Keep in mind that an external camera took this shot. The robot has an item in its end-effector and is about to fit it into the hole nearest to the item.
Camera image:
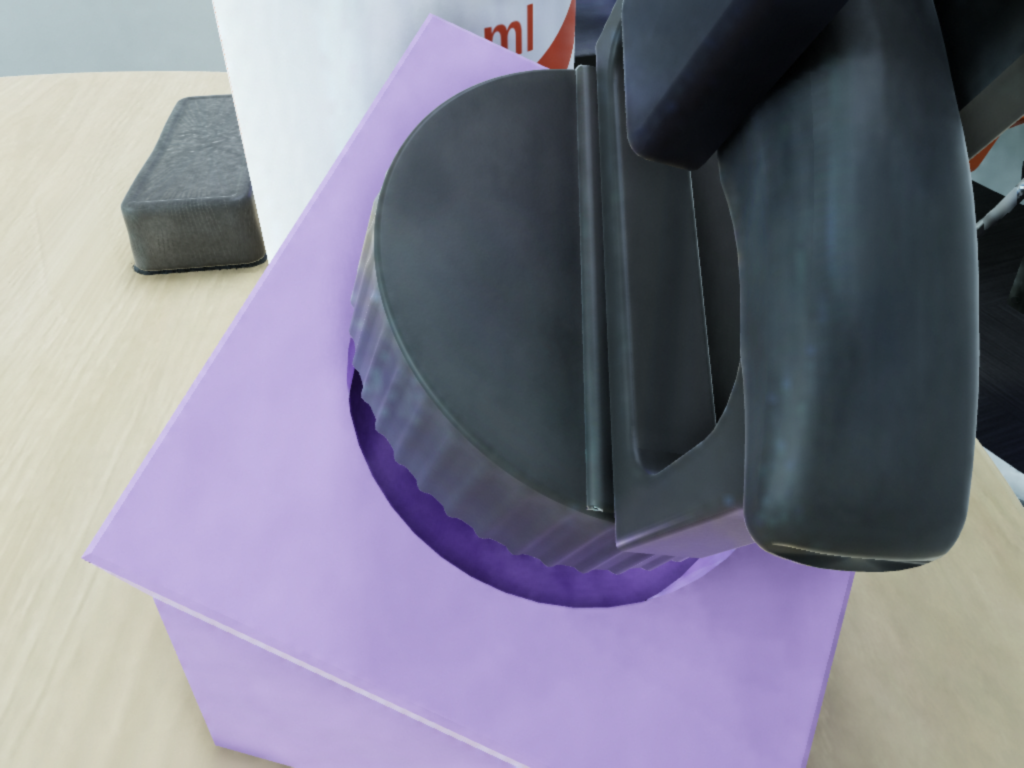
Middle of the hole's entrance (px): (577, 374)
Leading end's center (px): (580, 345)
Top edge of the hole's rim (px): (572, 181)
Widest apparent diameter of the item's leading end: 465 px
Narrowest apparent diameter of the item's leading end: 378 px
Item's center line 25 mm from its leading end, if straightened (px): (630, 264)
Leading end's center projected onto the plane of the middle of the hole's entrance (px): (571, 360)
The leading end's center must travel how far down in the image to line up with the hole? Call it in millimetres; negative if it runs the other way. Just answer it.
2.3
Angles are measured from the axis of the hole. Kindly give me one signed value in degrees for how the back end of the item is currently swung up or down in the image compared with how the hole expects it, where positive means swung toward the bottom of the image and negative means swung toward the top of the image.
-5°
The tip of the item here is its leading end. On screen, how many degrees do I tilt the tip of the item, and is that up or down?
5°, up
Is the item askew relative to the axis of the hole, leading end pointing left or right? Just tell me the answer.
Left
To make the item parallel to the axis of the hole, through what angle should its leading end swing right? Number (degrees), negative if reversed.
8
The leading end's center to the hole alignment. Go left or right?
Right
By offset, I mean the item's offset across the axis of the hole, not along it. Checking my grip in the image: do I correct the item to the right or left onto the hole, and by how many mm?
Right, 0.9 mm
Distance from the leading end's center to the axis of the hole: 2.5 mm
